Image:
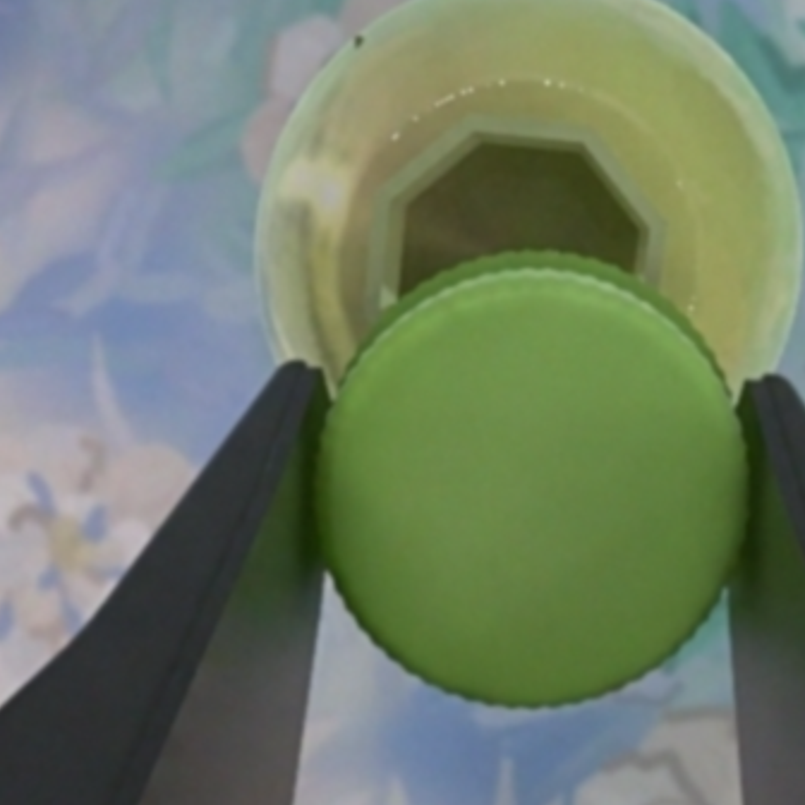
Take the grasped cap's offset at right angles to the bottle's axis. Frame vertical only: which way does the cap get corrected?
Toward the top
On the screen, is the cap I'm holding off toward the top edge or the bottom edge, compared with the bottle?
bottom
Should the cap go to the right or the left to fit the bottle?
It should go to the left.
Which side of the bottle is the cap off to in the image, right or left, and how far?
Right, 1.7 mm
